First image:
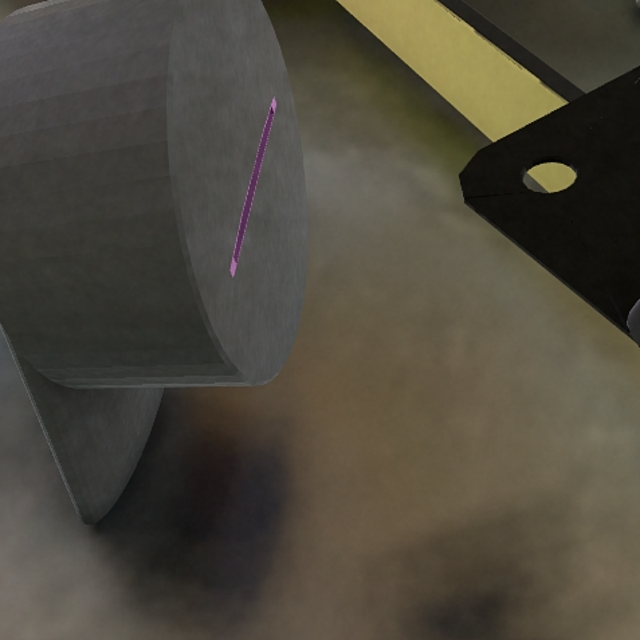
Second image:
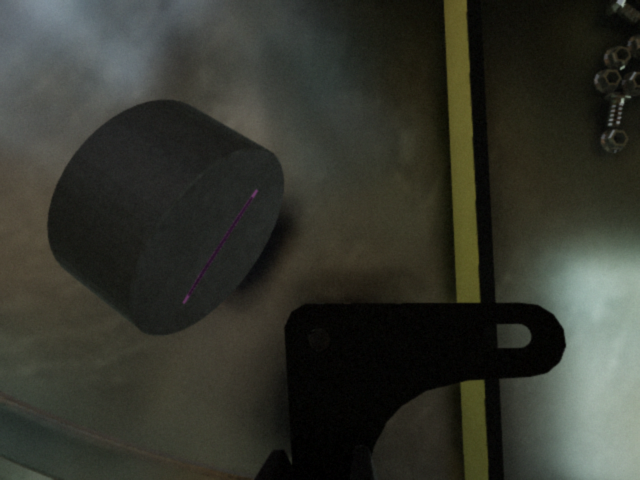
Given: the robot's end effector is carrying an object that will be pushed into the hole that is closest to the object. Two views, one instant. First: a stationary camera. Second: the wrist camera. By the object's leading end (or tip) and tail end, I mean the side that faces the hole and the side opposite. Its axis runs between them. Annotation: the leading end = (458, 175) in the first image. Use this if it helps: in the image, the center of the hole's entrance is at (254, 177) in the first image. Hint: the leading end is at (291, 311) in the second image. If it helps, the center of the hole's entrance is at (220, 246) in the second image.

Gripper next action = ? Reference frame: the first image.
Tilt the object's tail end 8° up in the image and 7° away from the camera, pivoting on its leading end. Move the object 3.5 mm up in the image and 2.6 mm away from the camera. Then push it straight in.
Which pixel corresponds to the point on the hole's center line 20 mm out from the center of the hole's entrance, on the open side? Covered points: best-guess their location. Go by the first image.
(384, 160)
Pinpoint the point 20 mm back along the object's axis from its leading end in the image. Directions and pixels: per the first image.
(623, 177)
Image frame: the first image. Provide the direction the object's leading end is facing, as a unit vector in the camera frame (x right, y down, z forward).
[-0.84, -0.10, 0.53]
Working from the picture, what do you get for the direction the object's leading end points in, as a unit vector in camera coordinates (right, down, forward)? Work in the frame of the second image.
[-0.72, -0.65, 0.25]
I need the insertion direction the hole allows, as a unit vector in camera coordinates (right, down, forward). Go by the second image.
[-0.82, -0.51, 0.28]
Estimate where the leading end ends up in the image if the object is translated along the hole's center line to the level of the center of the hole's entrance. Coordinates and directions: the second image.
(213, 258)
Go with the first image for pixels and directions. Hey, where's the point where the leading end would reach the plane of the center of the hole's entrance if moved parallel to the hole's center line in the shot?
(252, 200)
